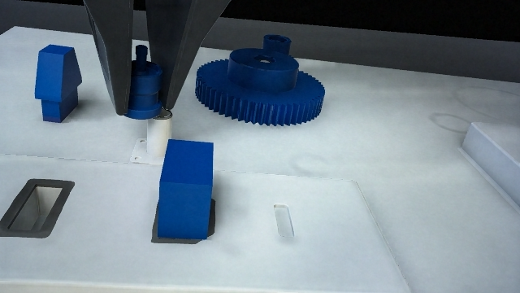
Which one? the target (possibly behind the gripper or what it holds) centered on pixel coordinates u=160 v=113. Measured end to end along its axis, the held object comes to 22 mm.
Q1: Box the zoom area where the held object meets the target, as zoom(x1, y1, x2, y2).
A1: zoom(90, 10, 210, 130)
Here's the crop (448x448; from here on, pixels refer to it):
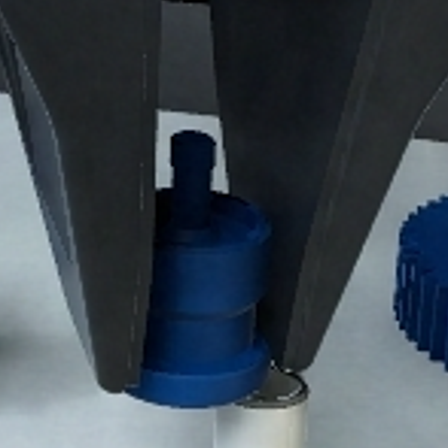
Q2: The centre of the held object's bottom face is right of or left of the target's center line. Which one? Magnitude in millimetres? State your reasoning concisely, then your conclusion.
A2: Lower end at (186, 370), target at (262, 384)
Gap along the axis ≈ 1.1 mm
Pushed straight on, it lands at (186, 381)
Its miss has a component of 75.8 px left
Scale that way ≈ 11.38 px/mm
Offset = 75.8 / 11.38 = 6.7 mm
=> left, 6.7 mm
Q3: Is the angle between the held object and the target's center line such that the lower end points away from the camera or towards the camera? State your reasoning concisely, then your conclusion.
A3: Lower end at (186, 370)
20 mm back along its center line: (192, 160)
If it were straight, that would be at (190, 155)
The difference has a component of 4.9 px towards the camera
At about 3.65 px/mm, that's 4.9 / 3.65 = 1.3 mm
Its upper end leans asin(1.3 / 20) = 4° that way, so its lower end points away from the camera
=> away
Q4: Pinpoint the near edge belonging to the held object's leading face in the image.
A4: (184, 411)
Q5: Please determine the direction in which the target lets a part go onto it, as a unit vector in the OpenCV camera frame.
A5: [-0.14, 0.87, 0.47]
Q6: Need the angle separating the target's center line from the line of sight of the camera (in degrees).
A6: 65°
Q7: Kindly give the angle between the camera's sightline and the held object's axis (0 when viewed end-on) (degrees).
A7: 62°
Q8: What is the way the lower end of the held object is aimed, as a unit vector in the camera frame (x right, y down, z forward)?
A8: [-0.16, 0.84, 0.52]
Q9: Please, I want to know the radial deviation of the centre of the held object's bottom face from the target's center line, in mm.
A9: 6.7 mm
